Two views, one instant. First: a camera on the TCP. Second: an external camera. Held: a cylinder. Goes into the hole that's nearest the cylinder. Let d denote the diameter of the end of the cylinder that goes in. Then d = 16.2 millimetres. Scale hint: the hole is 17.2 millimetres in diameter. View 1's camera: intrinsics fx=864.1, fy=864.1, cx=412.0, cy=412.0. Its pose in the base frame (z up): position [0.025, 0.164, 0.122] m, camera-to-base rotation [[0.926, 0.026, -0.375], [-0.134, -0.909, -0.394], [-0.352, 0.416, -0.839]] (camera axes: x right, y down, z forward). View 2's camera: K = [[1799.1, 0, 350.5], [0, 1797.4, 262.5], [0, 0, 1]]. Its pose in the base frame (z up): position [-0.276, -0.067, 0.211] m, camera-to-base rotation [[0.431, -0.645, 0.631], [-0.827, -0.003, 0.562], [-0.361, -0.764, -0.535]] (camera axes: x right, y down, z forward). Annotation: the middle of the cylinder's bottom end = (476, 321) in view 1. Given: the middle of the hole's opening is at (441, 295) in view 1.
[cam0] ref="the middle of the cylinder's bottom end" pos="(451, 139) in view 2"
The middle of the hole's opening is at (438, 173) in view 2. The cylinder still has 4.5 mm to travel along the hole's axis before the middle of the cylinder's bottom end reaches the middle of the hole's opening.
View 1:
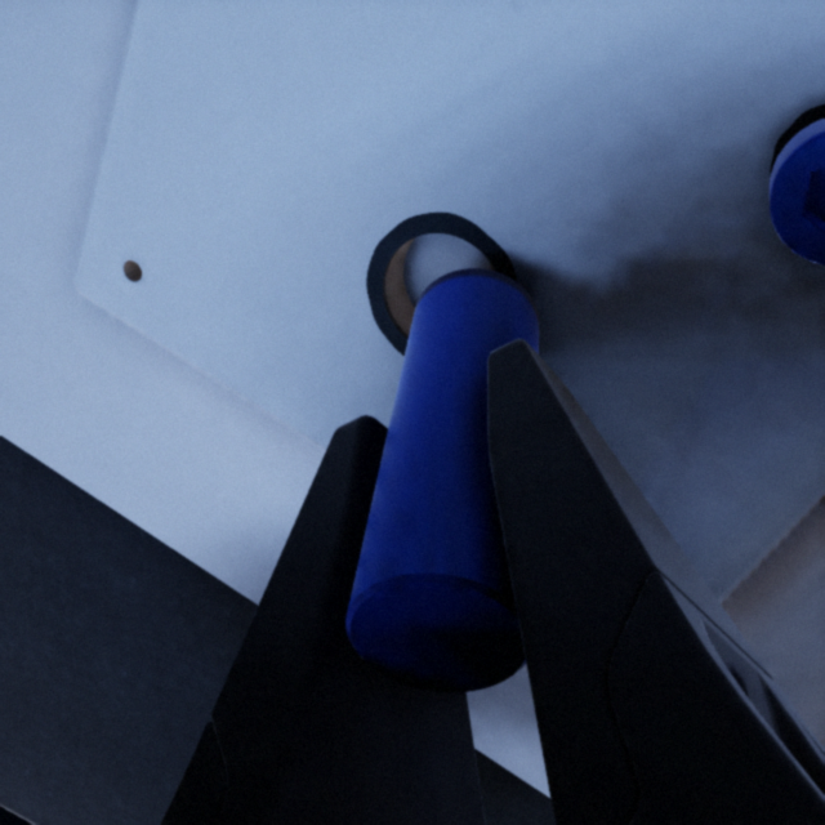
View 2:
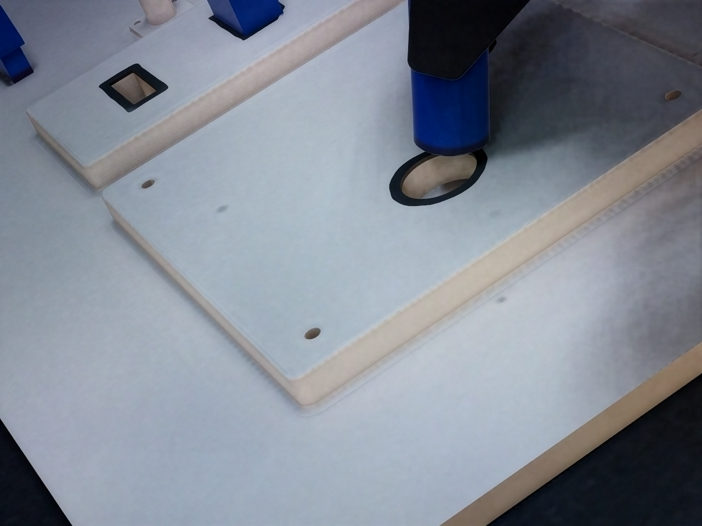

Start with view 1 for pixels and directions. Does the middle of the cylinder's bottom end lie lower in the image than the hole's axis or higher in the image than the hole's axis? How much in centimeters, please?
Lower, 0.1 cm
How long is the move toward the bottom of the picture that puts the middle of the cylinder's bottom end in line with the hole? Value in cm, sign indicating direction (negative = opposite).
-0.1
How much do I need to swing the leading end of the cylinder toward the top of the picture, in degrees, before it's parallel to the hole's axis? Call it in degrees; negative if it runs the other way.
-12.6
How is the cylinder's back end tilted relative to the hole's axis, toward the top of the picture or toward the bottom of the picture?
Down
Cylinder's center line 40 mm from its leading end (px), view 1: (446, 552)
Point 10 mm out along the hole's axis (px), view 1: (415, 319)
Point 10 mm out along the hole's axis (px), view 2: (422, 135)
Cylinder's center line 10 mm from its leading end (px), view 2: (450, 96)
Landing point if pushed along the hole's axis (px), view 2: (458, 155)
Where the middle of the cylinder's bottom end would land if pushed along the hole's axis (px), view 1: (485, 310)
